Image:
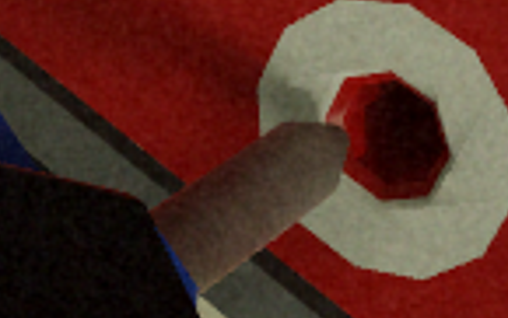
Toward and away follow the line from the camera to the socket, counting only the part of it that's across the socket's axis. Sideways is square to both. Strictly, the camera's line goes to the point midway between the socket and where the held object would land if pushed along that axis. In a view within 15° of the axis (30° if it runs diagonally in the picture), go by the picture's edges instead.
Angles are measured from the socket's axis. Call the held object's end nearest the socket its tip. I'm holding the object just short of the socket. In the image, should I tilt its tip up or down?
Down
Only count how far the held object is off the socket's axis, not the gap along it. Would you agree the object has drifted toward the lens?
No
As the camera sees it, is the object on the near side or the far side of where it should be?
the far side
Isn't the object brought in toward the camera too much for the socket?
No
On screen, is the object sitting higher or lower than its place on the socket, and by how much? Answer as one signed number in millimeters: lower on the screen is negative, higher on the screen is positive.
+2 mm
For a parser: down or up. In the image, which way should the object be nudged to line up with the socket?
down
